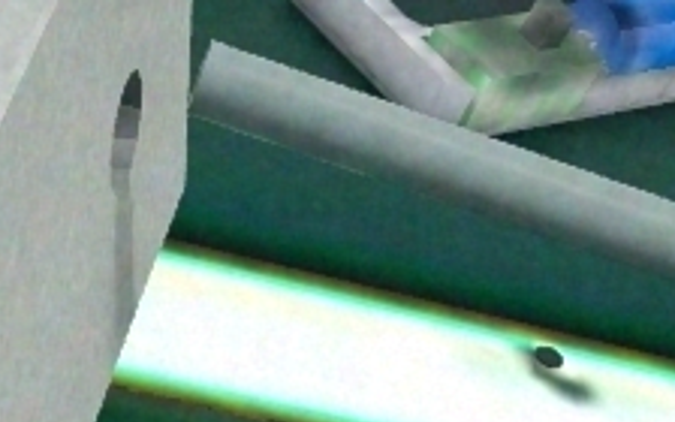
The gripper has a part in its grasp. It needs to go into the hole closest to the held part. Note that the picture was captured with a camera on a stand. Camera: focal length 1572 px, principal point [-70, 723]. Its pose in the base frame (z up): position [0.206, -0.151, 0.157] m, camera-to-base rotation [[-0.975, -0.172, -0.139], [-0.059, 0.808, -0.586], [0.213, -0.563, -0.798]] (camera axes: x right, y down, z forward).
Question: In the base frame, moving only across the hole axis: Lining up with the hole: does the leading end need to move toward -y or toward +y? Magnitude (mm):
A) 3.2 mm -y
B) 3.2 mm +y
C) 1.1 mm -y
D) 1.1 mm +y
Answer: D

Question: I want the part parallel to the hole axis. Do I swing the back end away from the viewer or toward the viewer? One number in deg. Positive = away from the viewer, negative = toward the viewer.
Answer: -13

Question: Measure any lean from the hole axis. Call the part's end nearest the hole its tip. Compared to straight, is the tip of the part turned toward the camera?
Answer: Yes

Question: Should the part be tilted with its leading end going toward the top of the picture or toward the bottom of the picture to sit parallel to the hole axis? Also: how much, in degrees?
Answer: down, 11 degrees

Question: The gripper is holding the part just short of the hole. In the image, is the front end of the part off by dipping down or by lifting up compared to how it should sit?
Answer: up

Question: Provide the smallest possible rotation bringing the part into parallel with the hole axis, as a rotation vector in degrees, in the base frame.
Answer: [3, 16, -6]

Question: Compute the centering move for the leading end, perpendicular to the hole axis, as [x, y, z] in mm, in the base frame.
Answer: [-1.6, 1.1, -6.3]

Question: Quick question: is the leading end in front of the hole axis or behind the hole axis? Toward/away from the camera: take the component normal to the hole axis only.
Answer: in front
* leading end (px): [198, 77]
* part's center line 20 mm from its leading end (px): [390, 144]
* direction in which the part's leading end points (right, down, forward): [-0.95, -0.32, -0.03]
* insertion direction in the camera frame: [-0.94, -0.23, 0.26]
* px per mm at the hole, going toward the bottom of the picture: 10.5
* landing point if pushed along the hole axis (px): [130, 68]
